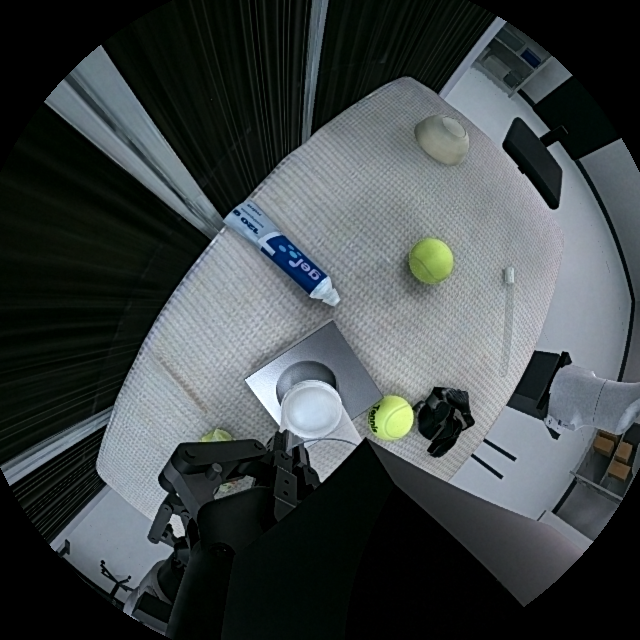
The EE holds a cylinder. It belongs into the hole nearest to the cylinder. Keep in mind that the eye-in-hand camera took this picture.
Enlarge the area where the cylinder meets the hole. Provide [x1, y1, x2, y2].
[200, 310, 410, 520]
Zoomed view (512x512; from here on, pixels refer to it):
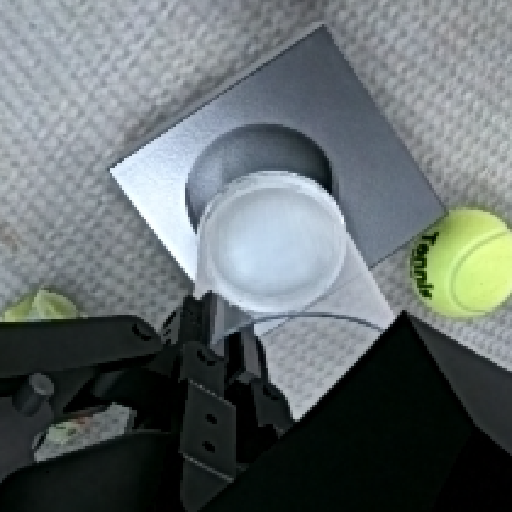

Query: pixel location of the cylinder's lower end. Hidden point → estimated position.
(271, 240)

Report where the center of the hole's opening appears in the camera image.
(262, 198)

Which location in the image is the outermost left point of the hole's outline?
(186, 210)

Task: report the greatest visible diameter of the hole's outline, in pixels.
155

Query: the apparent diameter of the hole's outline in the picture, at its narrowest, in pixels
145

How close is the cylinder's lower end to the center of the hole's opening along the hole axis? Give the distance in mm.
Can't tell exactly from this far: roughly 0 to 6 mm. A closer look would settle it.

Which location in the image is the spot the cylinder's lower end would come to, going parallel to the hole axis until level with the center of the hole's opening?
(271, 239)

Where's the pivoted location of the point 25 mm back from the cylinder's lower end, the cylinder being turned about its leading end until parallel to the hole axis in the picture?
(275, 259)

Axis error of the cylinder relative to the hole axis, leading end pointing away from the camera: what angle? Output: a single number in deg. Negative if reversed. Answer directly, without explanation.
-1.1

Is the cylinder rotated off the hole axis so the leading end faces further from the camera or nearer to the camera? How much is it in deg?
1.1 degrees nearer

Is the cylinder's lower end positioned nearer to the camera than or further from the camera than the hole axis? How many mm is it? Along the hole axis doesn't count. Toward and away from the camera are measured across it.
23.1 mm further

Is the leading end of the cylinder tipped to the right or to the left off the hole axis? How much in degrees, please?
0.0 degrees

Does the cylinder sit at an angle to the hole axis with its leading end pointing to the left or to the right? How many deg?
0.0 degrees
